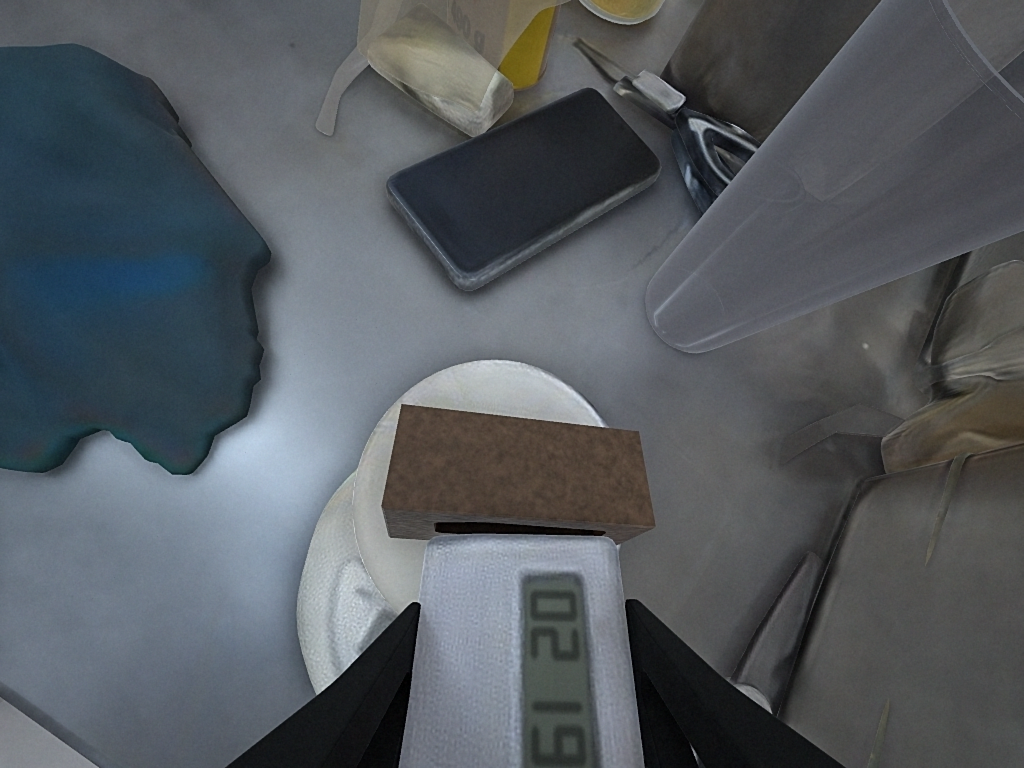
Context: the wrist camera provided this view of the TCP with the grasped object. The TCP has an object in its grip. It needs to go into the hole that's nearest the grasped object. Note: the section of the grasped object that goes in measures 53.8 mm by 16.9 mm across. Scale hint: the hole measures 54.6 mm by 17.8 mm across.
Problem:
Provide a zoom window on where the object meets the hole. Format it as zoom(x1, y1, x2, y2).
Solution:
zoom(280, 328, 720, 768)
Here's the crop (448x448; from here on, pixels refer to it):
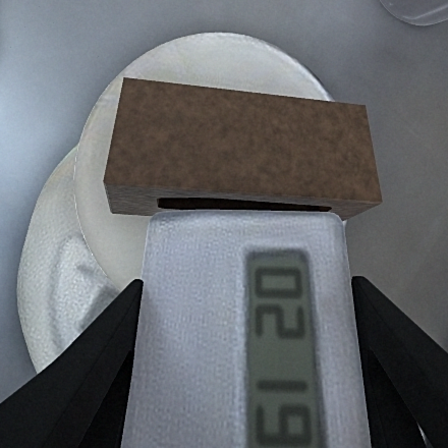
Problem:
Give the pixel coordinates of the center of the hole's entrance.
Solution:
(245, 207)
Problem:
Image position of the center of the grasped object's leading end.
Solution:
(246, 214)
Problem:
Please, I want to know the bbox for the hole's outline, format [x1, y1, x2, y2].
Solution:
[157, 197, 330, 217]
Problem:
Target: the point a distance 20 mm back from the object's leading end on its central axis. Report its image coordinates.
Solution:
(246, 297)
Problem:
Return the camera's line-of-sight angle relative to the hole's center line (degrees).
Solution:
77.3
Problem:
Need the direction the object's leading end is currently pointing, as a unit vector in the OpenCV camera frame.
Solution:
[0.02, -0.83, 0.55]
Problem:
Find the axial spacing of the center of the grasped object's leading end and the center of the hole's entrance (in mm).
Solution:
4
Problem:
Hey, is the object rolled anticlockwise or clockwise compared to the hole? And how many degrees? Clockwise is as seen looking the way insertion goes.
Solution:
12.2 degrees anticlockwise
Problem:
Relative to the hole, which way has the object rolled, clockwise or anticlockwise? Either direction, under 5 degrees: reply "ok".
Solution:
anticlockwise
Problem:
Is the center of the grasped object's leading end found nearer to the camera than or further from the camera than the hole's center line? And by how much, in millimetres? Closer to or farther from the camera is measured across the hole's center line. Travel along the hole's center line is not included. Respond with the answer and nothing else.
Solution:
11 mm nearer
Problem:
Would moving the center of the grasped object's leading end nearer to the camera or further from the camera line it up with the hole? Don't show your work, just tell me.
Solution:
further
